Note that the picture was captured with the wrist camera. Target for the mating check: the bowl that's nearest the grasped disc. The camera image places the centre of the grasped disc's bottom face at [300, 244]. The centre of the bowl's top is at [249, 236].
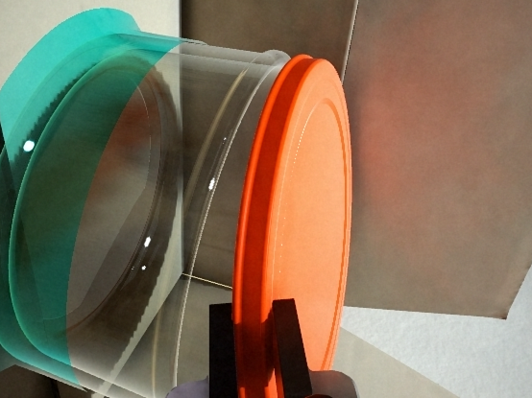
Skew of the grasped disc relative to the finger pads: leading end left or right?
left

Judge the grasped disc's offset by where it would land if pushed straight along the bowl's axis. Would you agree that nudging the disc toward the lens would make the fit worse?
No

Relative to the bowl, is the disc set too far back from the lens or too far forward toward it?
Too far back from the lens, 17 mm.

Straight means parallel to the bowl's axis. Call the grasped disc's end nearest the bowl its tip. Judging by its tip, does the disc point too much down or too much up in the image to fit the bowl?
down

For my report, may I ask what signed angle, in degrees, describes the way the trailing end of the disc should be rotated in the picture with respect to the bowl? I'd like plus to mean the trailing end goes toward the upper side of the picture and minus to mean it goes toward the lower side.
-9.1°

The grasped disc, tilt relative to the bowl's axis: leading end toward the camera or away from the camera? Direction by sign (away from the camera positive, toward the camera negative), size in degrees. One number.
8.7

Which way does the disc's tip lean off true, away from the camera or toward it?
Away

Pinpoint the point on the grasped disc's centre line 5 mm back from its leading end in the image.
[311, 245]

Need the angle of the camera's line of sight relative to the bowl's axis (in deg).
79.4 degrees

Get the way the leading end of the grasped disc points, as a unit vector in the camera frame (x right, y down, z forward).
[-0.96, -0.05, 0.29]

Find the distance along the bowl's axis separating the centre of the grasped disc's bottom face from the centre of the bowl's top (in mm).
19 mm

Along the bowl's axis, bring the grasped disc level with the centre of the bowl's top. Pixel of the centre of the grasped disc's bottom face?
[258, 232]

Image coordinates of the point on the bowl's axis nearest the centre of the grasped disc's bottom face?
[295, 249]
